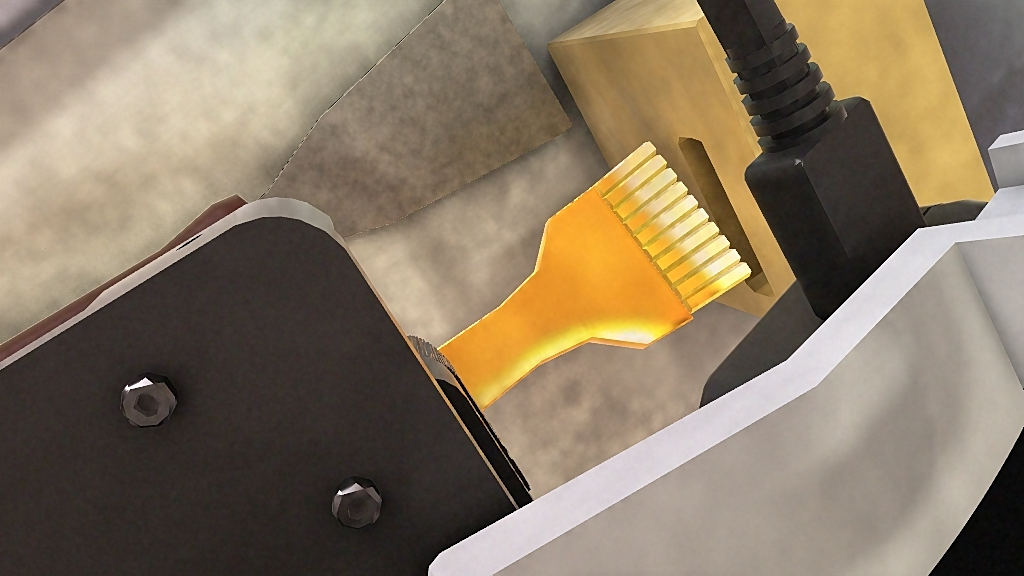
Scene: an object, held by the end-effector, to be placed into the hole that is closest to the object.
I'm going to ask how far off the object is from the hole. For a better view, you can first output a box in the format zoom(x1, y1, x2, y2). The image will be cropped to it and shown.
zoom(380, 0, 840, 460)
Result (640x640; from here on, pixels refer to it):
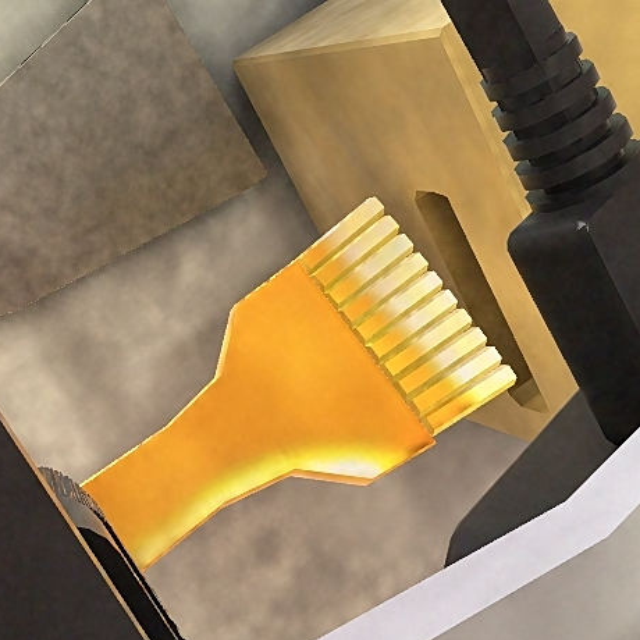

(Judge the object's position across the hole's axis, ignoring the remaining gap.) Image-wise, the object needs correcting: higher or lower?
Lower

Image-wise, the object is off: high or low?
High

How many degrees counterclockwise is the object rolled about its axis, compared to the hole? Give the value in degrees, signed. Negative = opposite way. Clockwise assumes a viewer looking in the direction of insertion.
25.6

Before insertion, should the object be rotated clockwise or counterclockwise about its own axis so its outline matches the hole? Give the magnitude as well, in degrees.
clockwise, 25.6°

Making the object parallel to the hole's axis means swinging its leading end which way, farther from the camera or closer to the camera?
closer

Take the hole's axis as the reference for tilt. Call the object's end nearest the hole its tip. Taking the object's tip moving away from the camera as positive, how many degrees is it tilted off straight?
3.6°

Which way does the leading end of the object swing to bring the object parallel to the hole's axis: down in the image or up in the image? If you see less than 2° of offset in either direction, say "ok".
ok
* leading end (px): (439, 291)
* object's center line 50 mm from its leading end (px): (150, 503)
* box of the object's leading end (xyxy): [366, 198, 518, 385]
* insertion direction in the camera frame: [0.81, -0.55, 0.19]
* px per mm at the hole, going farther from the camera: 3.0
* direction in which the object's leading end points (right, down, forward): [0.79, -0.56, 0.25]
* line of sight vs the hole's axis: 66.6°
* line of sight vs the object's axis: 64.1°
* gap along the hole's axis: 4 mm
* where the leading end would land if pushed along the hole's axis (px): (460, 277)
